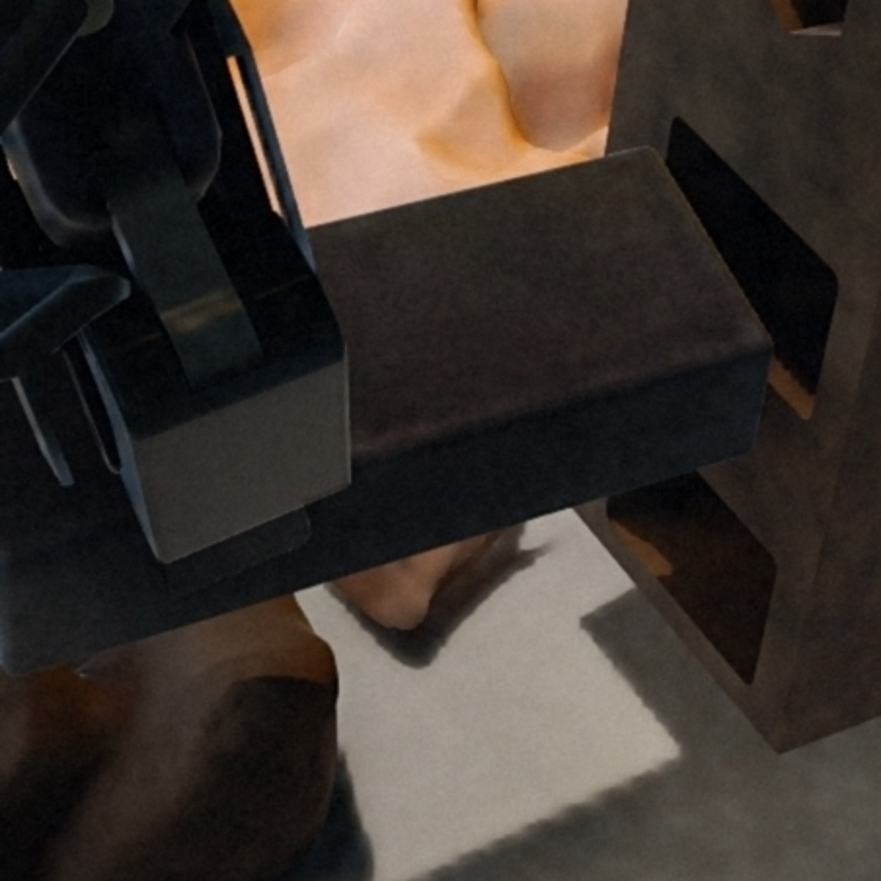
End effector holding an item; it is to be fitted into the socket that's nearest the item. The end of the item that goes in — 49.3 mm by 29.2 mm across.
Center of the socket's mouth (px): (740,265)
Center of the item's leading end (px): (706,296)
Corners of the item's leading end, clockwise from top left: (655,139), (782,344), (758,454), (636,252)
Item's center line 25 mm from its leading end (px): (570,333)
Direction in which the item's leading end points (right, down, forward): [0.85, -0.24, 0.46]
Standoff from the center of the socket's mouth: 4.0 mm
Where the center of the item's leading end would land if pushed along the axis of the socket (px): (726,291)
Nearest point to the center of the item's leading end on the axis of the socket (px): (720,270)
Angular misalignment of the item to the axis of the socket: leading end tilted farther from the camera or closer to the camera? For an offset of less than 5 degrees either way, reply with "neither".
Closer
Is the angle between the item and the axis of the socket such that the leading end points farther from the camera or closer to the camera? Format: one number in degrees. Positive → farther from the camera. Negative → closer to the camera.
-8
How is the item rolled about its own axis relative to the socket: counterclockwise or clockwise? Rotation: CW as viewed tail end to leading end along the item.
Clockwise
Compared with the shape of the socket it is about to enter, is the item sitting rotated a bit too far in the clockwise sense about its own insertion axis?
Yes
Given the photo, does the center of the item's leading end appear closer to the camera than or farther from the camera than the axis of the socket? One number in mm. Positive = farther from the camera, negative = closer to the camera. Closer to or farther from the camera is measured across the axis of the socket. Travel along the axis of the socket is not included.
6.8
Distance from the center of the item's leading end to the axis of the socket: 7.7 mm
